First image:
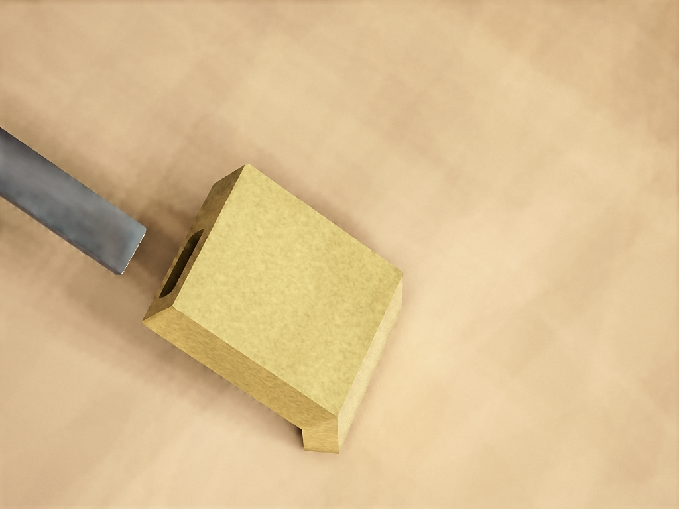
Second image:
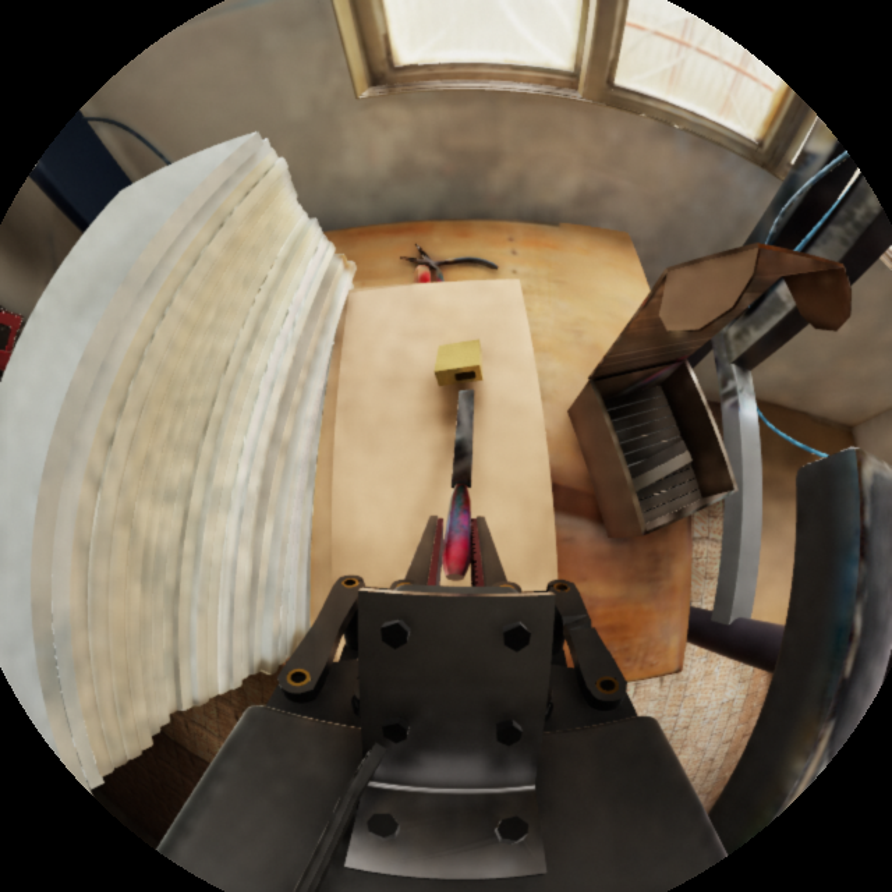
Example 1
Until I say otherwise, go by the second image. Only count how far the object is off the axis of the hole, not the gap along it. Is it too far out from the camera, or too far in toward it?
Too far out from the camera, 10 mm.

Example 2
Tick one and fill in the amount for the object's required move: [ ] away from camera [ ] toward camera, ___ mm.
Toward camera, 10 mm

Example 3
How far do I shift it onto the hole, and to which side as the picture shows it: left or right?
2 mm to the left

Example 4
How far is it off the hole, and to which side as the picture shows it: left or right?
2 mm to the right

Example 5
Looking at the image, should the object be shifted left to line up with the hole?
Yes
